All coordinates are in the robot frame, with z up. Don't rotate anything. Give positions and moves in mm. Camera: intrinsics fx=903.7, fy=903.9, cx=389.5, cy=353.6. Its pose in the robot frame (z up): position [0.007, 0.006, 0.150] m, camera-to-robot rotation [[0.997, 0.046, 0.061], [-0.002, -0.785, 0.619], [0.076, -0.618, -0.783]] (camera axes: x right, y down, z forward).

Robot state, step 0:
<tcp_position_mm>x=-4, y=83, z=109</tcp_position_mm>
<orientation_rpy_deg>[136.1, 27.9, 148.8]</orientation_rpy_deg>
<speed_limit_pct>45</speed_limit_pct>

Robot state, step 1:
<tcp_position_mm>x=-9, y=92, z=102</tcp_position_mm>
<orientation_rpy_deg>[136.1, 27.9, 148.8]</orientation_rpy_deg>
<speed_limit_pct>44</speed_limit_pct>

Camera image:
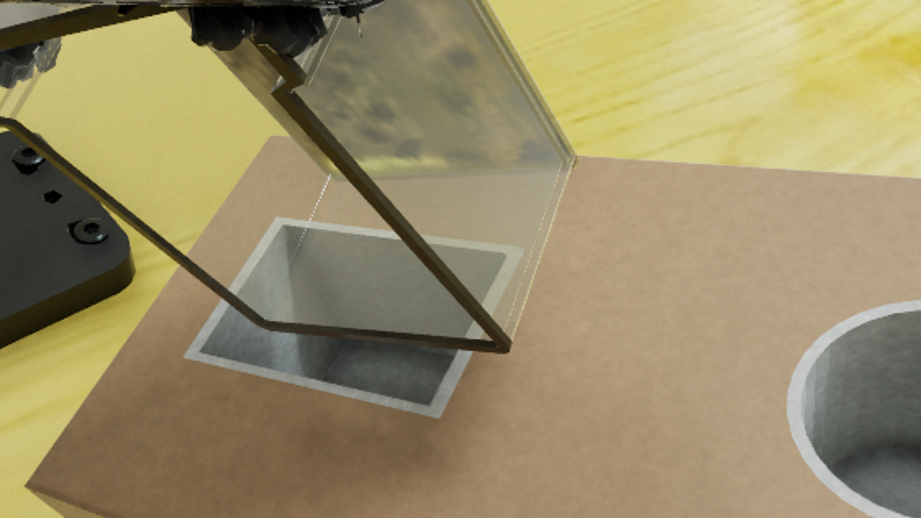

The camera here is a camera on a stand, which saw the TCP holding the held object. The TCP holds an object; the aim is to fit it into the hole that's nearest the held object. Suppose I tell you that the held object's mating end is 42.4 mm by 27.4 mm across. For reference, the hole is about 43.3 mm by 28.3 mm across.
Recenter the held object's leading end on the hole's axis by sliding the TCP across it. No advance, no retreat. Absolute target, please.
x=-23, y=99, z=96
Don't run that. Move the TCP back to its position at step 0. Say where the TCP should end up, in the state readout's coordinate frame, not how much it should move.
x=-4, y=83, z=109
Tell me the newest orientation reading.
[136.1, 27.9, 148.8]
